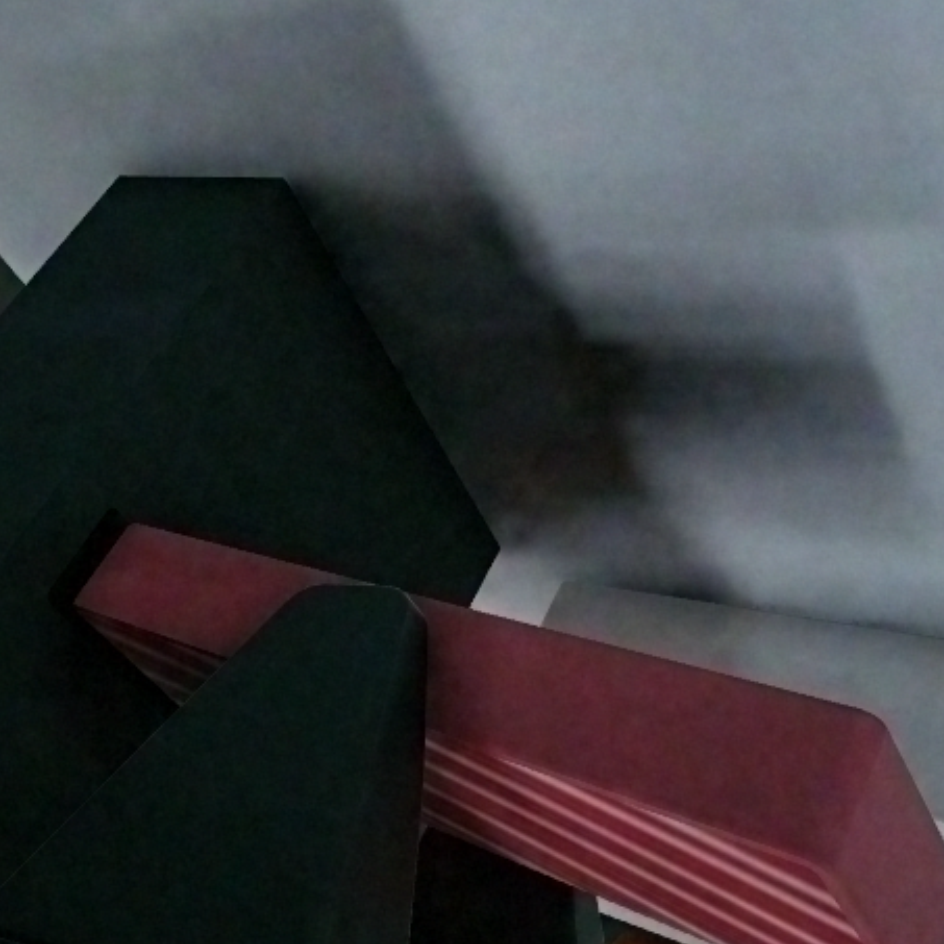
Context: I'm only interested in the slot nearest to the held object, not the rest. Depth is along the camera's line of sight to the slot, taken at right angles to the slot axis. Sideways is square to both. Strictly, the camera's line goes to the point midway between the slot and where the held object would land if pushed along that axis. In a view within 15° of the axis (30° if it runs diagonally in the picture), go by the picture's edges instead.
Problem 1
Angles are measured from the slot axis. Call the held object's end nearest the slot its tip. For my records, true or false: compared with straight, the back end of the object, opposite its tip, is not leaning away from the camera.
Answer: True
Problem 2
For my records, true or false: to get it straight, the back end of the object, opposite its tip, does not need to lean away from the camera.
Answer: False
